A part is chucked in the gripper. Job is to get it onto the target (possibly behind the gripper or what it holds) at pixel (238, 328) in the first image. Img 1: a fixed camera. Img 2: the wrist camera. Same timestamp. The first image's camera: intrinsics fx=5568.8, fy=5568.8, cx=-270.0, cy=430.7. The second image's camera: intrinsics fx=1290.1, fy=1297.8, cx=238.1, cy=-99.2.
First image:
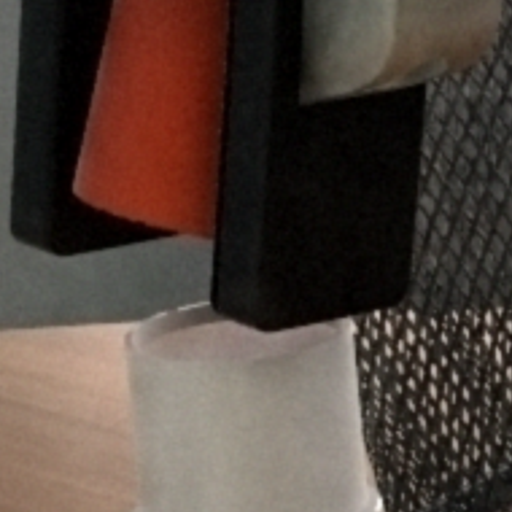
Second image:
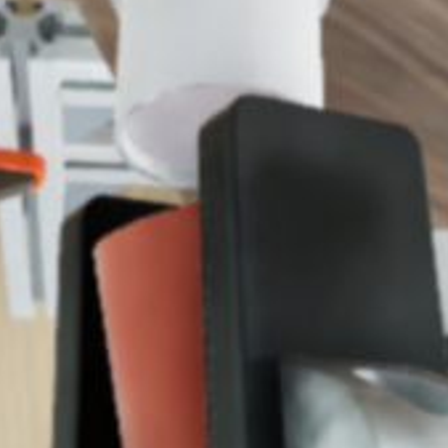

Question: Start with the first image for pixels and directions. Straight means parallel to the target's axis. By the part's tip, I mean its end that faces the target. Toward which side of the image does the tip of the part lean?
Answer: Left
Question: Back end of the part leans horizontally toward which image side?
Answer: Right
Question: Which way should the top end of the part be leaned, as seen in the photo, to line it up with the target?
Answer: Left
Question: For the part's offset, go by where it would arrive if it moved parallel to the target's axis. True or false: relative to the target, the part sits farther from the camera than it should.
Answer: True
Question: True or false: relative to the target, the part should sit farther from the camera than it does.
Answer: False
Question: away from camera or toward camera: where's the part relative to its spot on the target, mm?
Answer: away from camera, 1.4 mm
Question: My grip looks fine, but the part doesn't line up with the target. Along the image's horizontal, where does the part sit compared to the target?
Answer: To the left of it.
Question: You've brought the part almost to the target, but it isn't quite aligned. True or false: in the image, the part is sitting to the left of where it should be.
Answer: True
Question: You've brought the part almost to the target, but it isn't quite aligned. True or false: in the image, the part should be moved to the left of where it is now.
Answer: False
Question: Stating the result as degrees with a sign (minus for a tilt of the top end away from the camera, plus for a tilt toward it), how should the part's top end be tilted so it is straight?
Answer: +6°
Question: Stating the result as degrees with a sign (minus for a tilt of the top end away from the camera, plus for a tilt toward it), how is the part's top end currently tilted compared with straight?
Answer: -6°
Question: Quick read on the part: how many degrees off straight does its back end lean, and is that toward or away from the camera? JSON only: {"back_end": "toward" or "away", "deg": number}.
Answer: {"back_end": "away", "deg": 6}
